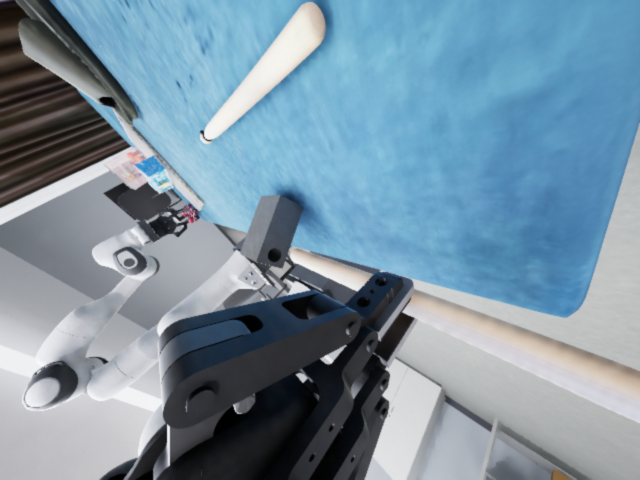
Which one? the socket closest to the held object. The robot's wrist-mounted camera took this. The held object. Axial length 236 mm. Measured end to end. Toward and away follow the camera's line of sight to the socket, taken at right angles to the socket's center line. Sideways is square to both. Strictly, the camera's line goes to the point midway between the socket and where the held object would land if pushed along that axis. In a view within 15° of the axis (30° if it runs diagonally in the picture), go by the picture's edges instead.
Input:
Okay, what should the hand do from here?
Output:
Move the held object 8.1 mm toward the bottom of the picture and 10.2 mm to the near side. Then slide it straight in.

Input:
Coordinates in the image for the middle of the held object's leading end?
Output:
x=294, y=254

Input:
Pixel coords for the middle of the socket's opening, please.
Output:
x=274, y=255

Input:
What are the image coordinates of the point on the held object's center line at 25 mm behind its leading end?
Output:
x=308, y=260

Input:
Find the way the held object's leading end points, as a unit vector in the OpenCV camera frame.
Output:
[-0.63, -0.16, 0.76]

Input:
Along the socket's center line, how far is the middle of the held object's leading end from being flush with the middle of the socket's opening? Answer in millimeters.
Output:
19.7 mm

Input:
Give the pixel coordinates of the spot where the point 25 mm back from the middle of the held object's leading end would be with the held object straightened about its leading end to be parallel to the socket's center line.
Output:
x=309, y=259

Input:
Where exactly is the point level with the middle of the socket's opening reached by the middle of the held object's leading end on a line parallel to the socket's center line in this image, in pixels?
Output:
x=285, y=251
